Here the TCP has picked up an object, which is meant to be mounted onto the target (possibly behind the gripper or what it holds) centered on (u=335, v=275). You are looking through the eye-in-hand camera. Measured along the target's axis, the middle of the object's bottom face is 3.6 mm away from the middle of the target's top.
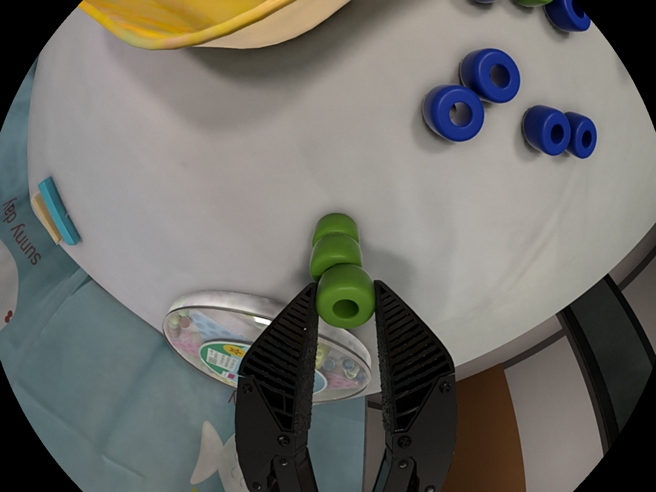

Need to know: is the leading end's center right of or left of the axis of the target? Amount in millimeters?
5.7 mm right
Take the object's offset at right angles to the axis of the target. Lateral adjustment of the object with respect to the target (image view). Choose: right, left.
Left
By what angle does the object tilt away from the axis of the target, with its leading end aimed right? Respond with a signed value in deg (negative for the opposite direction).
0
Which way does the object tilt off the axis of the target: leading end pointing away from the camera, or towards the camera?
Away
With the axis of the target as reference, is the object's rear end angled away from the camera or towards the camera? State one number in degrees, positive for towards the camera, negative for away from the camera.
+12
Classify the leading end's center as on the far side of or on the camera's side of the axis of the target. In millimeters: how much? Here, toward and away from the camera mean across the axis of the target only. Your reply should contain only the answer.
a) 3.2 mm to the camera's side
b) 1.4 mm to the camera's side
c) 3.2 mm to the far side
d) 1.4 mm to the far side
c
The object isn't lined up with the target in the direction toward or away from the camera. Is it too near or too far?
Too far
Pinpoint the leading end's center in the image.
(346, 285)
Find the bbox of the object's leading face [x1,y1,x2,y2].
[320, 262, 372, 304]
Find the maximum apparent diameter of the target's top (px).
50
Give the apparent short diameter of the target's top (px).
35
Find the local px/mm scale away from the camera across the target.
1.4
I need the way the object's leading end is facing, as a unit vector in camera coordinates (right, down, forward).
[0.08, -0.44, 0.89]
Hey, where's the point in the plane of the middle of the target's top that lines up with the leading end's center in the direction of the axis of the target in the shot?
(346, 279)
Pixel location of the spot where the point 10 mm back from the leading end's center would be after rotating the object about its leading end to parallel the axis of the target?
(345, 300)
